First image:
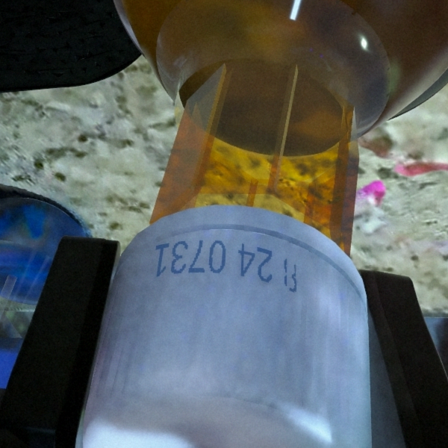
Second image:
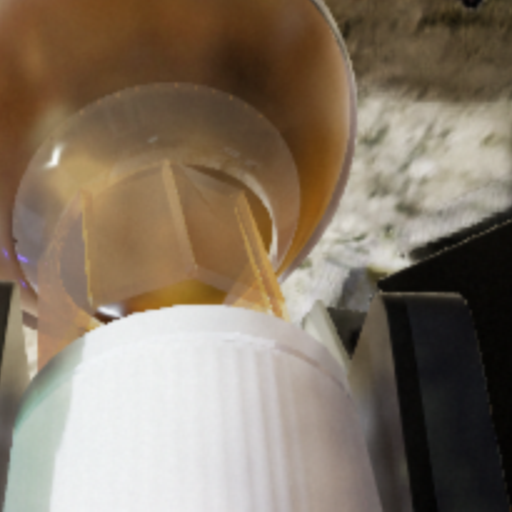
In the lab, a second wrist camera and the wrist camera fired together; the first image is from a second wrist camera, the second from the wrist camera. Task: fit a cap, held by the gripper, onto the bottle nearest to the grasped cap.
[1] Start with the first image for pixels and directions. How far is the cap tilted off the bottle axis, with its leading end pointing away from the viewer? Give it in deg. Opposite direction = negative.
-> 9
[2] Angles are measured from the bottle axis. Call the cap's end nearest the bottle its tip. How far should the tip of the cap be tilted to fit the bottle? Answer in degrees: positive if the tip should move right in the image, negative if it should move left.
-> +3°
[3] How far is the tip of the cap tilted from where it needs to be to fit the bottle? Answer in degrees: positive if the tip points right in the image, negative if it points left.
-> -3°
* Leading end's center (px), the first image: (238, 300)
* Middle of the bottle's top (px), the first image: (248, 250)
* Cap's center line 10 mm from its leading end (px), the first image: (229, 367)
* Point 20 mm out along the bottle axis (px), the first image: (218, 394)
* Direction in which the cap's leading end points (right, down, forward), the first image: [0.11, -0.62, 0.78]
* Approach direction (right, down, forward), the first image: [0.18, -0.72, 0.67]
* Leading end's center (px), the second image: (187, 432)
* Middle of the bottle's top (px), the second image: (177, 381)
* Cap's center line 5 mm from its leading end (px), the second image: (191, 478)
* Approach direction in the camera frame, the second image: [-0.21, -0.43, 0.88]
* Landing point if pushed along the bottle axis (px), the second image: (176, 380)
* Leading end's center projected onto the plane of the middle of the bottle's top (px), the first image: (248, 251)
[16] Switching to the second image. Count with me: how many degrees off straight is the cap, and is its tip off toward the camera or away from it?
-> 8 degrees, toward the camera.
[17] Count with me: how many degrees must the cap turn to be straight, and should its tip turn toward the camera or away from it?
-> 8 degrees, away from the camera.
